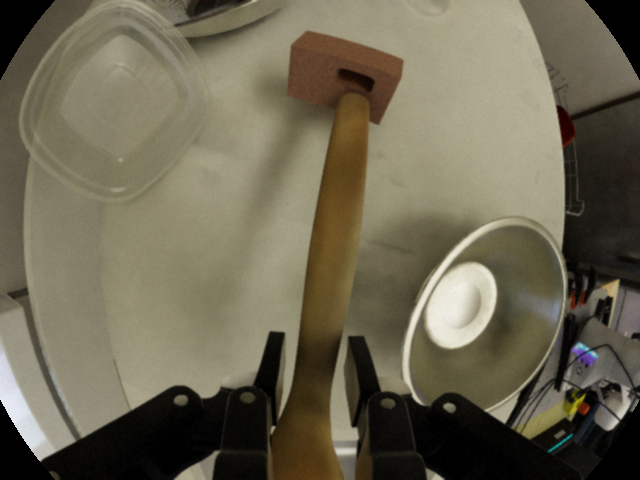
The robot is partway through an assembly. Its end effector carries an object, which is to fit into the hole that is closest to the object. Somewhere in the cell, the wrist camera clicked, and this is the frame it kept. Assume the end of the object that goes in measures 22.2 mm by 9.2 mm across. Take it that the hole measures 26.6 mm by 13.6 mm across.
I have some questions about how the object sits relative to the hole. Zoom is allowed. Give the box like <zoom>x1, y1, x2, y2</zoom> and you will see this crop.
<zoom>300, 40, 450, 190</zoom>
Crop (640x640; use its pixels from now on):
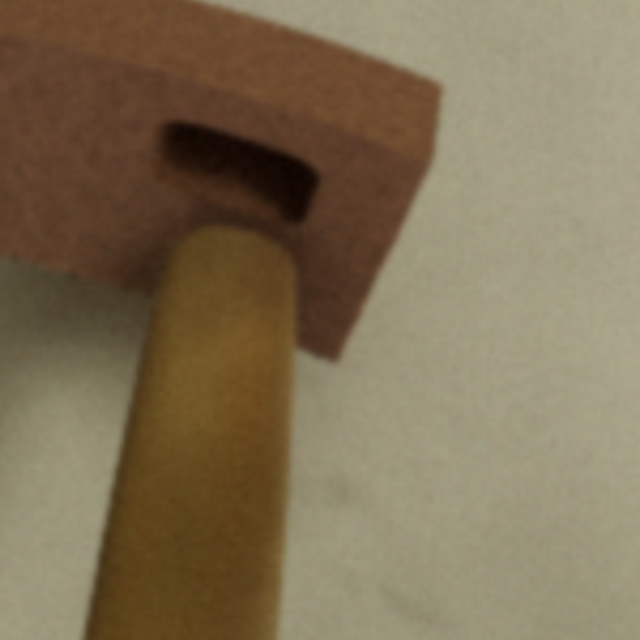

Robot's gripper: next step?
Swing the object's rear end 9° left and 4° toward the camera, pivoting on its leading end. Roll it 8° clockwise, as seen from its rear end. Move the object 4.6 mm left and 12.1 mm toward the camera. Then push it straight in.

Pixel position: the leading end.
(232, 247)

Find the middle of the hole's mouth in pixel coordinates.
(232, 171)

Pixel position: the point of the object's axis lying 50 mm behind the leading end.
(202, 481)

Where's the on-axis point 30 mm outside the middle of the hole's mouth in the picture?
(189, 270)

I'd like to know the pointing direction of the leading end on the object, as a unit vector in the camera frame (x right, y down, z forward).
[0.16, -0.95, 0.27]

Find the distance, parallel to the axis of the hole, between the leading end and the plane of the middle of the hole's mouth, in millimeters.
3.6 mm

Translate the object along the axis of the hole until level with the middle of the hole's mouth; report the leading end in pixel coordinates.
(236, 236)
